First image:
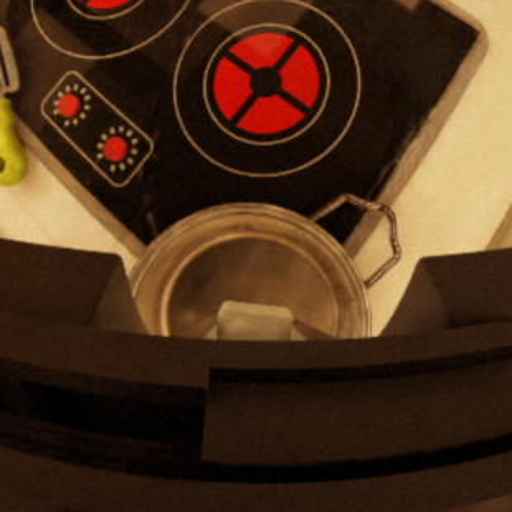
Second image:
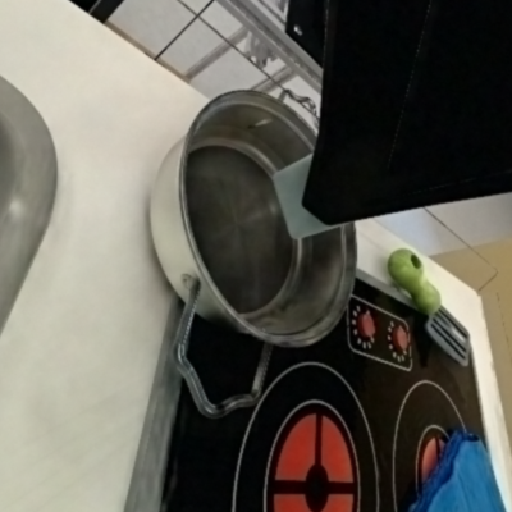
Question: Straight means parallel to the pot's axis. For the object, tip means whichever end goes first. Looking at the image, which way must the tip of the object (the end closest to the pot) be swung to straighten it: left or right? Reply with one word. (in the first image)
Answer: right
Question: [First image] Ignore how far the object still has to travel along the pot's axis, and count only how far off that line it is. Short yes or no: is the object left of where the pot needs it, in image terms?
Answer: No
